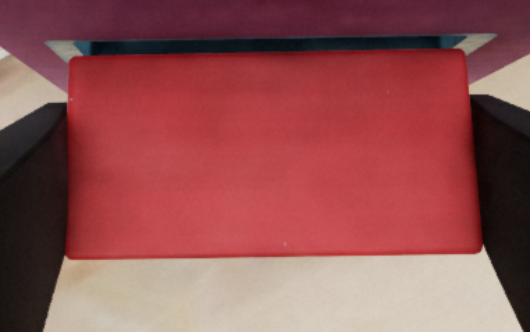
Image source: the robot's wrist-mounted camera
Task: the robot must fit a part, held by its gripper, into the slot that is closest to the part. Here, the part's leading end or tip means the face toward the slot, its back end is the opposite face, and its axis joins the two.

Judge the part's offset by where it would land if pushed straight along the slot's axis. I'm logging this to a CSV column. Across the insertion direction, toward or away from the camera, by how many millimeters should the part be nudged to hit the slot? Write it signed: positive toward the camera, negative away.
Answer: -1.9
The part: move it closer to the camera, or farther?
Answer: Farther
